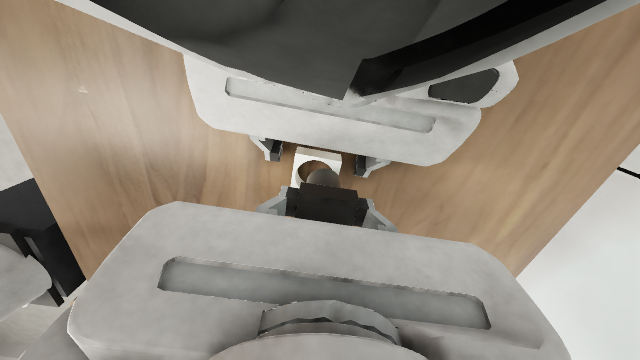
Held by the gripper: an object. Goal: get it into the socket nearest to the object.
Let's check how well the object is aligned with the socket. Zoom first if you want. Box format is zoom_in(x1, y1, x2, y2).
zoom_in(260, 130, 360, 230)
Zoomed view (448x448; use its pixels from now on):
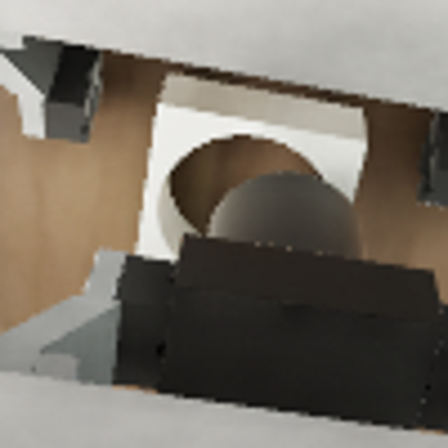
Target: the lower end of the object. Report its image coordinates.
(286, 239)
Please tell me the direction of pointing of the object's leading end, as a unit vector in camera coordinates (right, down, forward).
[0.03, -0.50, 0.86]
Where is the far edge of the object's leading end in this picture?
(281, 303)
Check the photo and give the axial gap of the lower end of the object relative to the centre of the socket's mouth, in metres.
0.0033 m
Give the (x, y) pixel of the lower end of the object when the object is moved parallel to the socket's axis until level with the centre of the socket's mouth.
(286, 232)
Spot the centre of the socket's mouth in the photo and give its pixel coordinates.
(245, 215)
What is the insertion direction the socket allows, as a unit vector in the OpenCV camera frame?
[0.03, -0.49, 0.87]
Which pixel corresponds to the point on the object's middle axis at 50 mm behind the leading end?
(282, 376)
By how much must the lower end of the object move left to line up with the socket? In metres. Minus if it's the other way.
0.0099
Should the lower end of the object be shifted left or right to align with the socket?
left
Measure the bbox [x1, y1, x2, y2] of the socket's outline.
[158, 134, 333, 289]
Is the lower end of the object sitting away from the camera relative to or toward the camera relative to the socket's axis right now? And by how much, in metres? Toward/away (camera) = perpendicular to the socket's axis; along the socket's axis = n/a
away, 0.0037 m
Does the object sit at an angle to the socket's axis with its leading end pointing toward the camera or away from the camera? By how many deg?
toward, 1.1°
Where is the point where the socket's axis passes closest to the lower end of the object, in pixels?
(244, 222)
